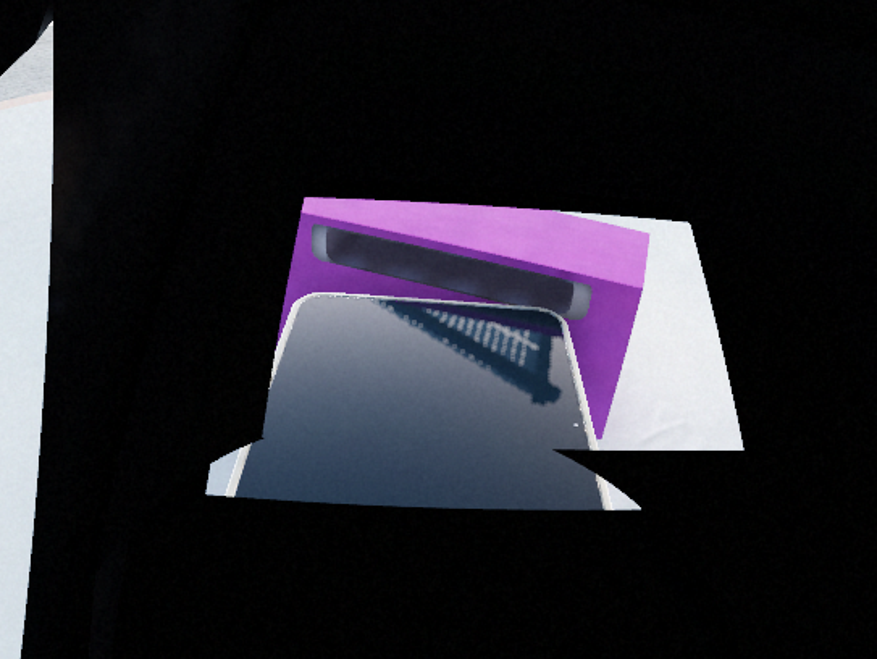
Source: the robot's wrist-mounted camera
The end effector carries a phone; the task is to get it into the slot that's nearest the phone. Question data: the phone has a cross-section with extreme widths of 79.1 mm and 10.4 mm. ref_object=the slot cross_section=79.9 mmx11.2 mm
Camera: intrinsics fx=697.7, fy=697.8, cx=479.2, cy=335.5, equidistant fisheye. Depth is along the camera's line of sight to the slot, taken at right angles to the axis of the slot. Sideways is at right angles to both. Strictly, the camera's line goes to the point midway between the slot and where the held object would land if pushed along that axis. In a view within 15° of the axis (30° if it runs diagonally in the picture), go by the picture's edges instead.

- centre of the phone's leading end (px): (430, 312)
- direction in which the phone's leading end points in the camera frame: [-0.03, -0.54, 0.84]
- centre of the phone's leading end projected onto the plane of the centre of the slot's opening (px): (443, 293)
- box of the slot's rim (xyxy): [326, 228, 575, 316]
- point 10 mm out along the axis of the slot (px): (433, 284)
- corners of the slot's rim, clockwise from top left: (326, 228), (575, 284), (568, 316), (326, 259)
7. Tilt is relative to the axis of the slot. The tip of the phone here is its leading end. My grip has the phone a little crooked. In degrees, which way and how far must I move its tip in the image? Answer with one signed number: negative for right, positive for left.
-15.6°
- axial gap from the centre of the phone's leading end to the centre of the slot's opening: 12.8 mm
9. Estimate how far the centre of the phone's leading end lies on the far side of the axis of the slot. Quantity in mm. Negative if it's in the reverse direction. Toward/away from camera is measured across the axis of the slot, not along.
6.7
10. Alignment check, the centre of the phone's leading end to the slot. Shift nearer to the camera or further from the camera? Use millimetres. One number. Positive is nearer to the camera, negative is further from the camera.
6.7
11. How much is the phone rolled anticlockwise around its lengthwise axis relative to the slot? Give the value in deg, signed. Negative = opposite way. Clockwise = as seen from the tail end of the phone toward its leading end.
1.0
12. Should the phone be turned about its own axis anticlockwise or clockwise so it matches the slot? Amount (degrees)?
1.0 degrees clockwise
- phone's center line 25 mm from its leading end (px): (427, 360)
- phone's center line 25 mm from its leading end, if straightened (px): (400, 355)
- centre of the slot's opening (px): (443, 270)
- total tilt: 17.1 degrees
